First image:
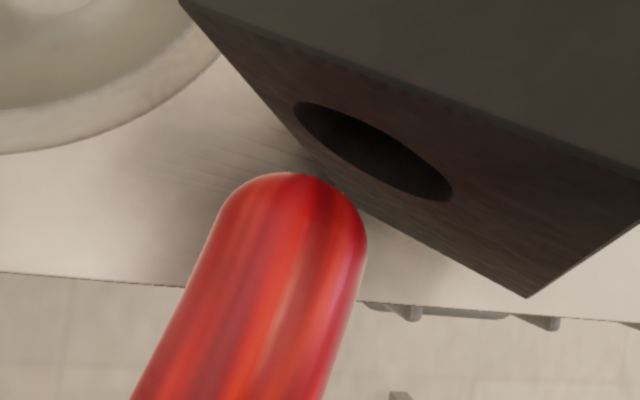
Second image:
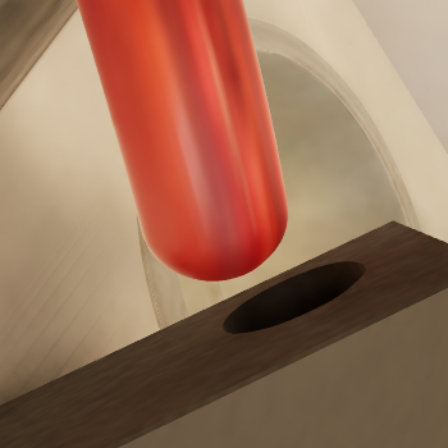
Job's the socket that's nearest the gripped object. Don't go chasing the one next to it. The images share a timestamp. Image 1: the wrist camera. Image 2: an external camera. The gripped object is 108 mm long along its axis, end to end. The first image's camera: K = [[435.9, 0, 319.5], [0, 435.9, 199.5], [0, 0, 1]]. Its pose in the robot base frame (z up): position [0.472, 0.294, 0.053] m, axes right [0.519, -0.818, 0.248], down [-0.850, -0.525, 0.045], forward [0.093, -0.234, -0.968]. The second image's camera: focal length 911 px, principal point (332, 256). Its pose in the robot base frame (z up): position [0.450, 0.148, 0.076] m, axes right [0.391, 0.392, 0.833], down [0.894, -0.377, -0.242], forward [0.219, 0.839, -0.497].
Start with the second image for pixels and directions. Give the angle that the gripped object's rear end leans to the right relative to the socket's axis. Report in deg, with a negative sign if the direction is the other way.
8
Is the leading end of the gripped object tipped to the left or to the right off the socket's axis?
left
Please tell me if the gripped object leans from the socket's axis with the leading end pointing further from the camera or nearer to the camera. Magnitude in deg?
further, 6 degrees
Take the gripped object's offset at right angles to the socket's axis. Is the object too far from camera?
Yes
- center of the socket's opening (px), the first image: (370, 154)
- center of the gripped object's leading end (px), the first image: (325, 185)
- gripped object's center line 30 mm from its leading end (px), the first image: (236, 345)
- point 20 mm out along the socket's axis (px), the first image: (301, 267)
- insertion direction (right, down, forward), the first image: [0.52, -0.85, 0.09]
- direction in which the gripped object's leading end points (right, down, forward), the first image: [0.47, -0.84, 0.26]
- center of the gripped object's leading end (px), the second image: (234, 274)
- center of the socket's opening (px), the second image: (294, 295)
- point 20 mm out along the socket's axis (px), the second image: (246, 190)
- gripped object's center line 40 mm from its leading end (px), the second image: (168, 52)
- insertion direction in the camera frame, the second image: [0.39, 0.89, 0.22]
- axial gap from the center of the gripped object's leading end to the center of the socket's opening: 6.4 mm
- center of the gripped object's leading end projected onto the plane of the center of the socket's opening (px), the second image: (249, 306)
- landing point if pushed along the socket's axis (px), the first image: (344, 155)
